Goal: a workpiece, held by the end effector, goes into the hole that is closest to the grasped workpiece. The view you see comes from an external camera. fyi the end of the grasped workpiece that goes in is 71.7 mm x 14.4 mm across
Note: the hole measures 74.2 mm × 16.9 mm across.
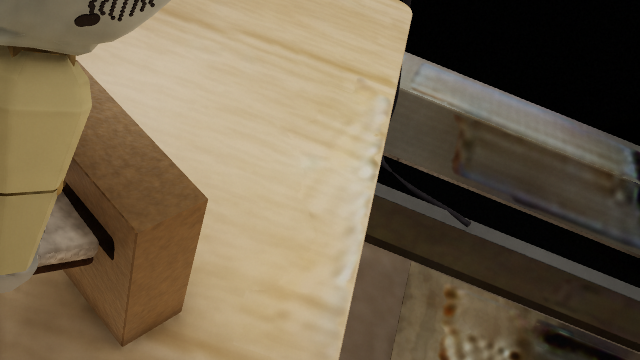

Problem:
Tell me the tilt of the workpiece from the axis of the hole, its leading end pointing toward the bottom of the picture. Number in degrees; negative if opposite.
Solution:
15
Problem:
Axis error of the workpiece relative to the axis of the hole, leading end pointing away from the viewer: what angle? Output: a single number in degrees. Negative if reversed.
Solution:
14
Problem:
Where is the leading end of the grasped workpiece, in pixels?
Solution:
(64, 205)
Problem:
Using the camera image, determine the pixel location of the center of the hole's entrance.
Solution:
(72, 201)
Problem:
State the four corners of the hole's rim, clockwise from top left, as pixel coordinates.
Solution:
(33, 143), (115, 241), (113, 262), (34, 166)
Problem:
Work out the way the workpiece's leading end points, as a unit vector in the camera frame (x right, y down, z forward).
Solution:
[0.59, -0.06, 0.80]
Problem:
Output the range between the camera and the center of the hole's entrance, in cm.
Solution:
34.1 cm
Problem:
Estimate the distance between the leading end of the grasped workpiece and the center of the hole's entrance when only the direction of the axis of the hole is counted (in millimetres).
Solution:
4
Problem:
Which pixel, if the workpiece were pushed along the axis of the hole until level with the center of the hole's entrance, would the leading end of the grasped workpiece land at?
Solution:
(73, 201)
